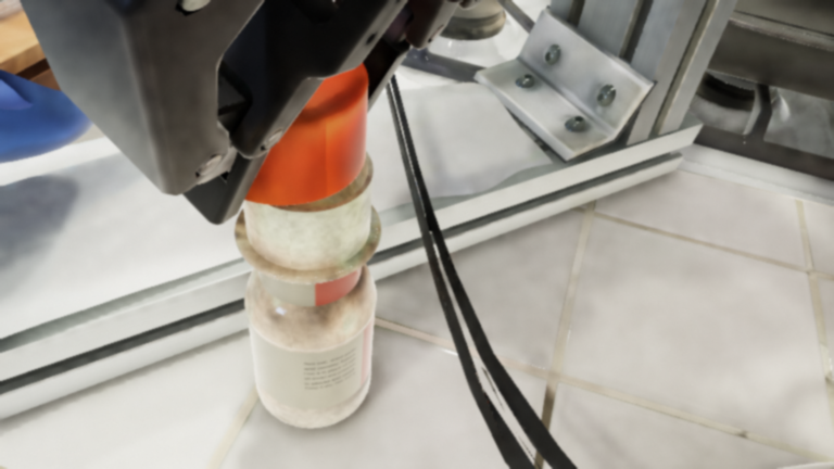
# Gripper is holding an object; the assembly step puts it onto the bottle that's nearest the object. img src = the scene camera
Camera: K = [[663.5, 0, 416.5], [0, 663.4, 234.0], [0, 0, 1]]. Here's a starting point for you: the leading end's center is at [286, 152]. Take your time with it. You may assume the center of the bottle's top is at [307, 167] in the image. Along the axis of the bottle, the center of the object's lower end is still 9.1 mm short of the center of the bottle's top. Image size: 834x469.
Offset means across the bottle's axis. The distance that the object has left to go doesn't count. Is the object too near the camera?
Yes
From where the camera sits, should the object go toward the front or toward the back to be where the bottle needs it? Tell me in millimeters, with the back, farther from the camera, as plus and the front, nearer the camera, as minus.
+4.9 mm
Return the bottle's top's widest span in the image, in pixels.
134 px
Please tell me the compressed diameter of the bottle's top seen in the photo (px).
84 px
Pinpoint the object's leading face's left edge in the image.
[203, 155]
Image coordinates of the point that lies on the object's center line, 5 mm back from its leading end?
[285, 137]
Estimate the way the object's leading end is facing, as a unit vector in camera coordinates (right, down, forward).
[-0.08, 0.71, 0.70]
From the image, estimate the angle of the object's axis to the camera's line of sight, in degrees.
52 degrees
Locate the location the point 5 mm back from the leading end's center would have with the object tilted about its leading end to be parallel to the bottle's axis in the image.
[285, 137]
